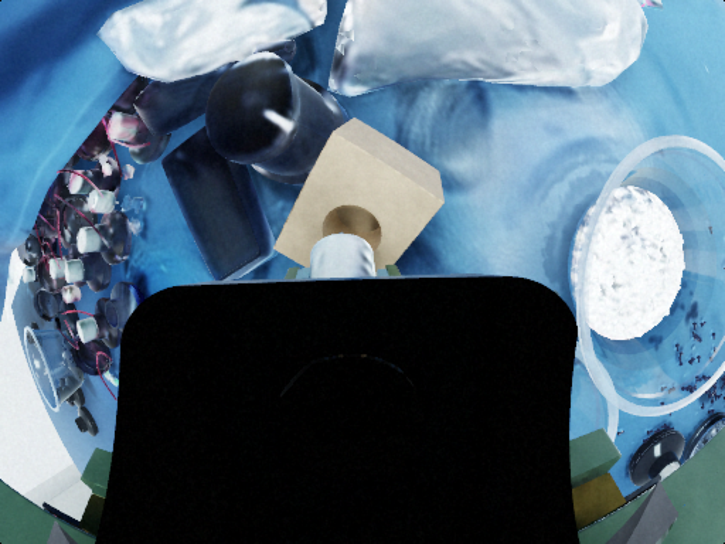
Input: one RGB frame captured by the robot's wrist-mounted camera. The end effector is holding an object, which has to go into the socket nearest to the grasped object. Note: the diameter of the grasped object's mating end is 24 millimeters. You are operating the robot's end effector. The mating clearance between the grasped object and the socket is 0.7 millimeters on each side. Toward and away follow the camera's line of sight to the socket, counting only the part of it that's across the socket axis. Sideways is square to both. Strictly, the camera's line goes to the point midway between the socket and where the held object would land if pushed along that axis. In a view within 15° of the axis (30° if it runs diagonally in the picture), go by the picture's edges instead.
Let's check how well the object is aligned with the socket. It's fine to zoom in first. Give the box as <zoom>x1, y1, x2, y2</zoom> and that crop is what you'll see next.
<zoom>270, 160, 420, 310</zoom>
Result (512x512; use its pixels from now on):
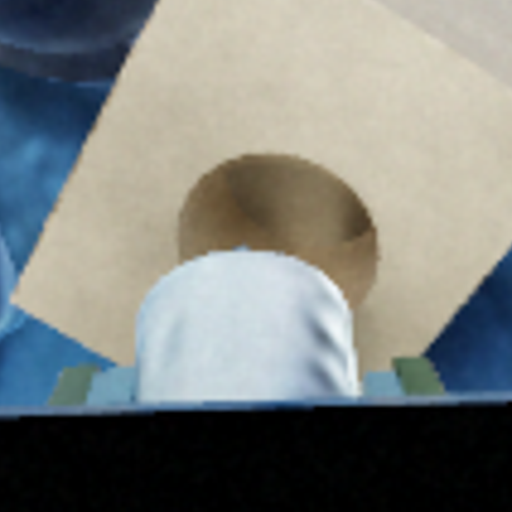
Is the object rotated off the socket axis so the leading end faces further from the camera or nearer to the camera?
nearer
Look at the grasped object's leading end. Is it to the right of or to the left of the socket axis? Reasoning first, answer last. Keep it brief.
Leading end at (241, 250), socket at (276, 248)
Gap along the axis ≈ 1.5 mm
Pushed straight in, it lands at (243, 244)
Its miss has a component of 31.0 px to the left
Scale that way ≈ 8.19 px/mm
Offset = 31.0 / 8.19 = 3.8 mm
Answer: left
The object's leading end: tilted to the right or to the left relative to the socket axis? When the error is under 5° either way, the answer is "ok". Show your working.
Leading end at (241, 250)
20 mm back along its center line: (245, 371)
If it were straight, that would be at (198, 340)
The difference has a component of 55.3 px to the right
At about 9.36 px/mm, that's 55.3 / 9.36 = 5.9 mm
Its rear end leans asin(5.9 / 20) = 17° that way, so its leading end points to the left
Answer: left
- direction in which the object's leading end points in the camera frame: [-0.07, -0.74, 0.67]
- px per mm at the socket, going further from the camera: 7.0
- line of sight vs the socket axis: 31°
